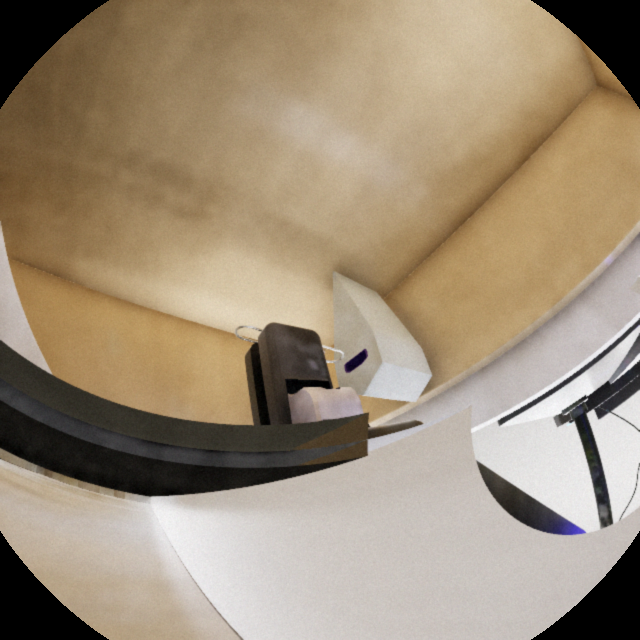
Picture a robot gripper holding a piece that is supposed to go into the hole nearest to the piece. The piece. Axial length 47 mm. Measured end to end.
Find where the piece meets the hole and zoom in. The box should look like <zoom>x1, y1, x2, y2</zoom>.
<zoom>310, 320, 410, 420</zoom>
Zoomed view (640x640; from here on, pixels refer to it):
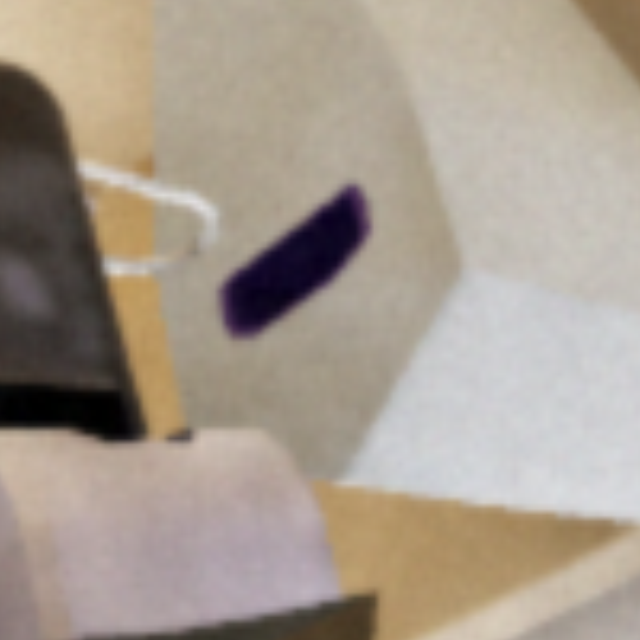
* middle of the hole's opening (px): (293, 268)
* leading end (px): (204, 249)
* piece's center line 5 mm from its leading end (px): (146, 232)
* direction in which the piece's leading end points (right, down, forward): [0.81, 0.30, 0.51]
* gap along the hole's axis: 11.9 mm
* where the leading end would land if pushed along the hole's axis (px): (332, 282)
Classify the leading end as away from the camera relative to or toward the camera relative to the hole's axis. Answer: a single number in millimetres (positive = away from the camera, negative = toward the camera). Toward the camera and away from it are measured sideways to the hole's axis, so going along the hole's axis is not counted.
-4.5
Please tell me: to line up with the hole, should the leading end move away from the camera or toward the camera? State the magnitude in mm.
away, 4.5 mm
